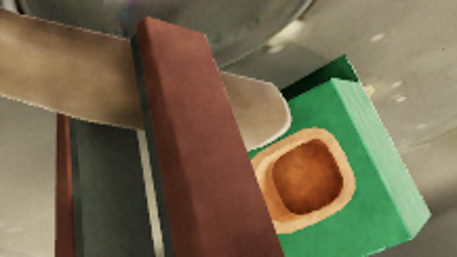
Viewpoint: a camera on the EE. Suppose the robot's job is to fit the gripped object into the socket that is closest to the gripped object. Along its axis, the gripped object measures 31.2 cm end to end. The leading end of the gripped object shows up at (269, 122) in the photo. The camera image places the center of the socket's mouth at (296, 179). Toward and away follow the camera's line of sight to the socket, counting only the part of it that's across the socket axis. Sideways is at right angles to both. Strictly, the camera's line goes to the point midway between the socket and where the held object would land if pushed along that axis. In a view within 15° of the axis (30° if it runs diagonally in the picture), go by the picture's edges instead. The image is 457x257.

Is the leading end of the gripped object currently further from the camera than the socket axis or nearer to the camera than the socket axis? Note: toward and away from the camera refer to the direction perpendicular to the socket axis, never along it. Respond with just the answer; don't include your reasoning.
further
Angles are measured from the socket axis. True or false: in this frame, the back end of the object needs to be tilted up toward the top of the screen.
False
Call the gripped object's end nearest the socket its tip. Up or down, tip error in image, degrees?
Down 12°
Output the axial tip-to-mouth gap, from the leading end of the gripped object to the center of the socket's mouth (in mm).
7.9 mm
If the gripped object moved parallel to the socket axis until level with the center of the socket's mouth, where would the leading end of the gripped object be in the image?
(278, 122)
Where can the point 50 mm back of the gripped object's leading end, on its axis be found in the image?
(149, 91)
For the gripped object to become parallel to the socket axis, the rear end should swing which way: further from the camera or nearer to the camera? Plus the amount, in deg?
nearer, 14°
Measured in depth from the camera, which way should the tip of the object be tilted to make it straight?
Away from the camera
